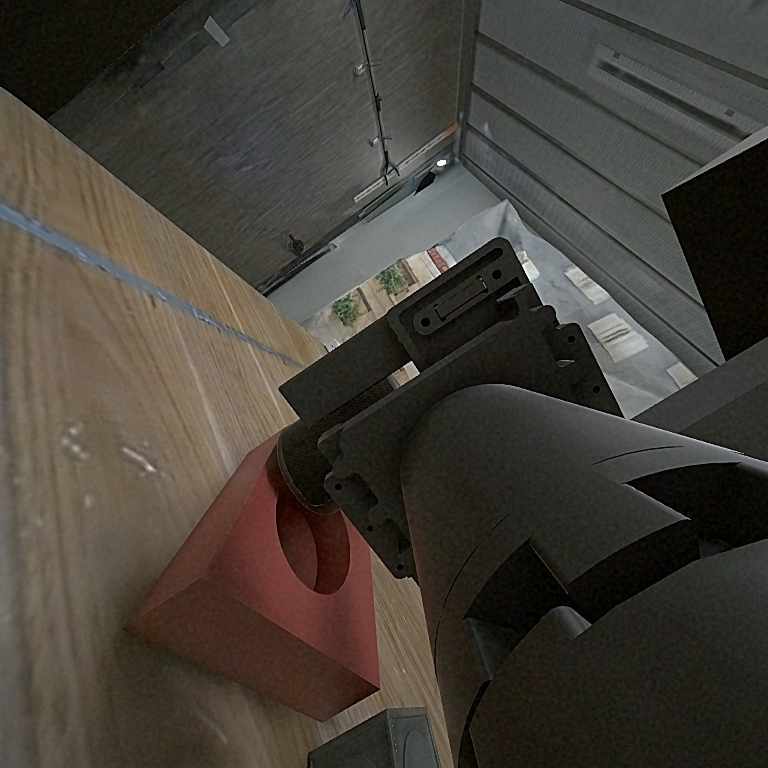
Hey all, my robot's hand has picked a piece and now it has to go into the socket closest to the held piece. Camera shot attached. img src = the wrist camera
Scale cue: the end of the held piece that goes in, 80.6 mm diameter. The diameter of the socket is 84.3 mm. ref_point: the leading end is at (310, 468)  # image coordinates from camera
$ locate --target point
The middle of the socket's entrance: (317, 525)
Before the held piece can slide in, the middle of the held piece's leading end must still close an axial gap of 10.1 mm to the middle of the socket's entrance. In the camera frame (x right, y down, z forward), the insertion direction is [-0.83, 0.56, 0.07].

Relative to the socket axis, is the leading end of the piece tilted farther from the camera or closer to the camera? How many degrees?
closer, 1°
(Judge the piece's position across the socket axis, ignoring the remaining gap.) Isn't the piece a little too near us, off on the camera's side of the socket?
No
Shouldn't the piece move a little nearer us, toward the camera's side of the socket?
Yes
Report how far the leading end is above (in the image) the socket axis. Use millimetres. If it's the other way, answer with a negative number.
40.8
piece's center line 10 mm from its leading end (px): (319, 462)
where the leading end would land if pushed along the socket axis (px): (300, 474)
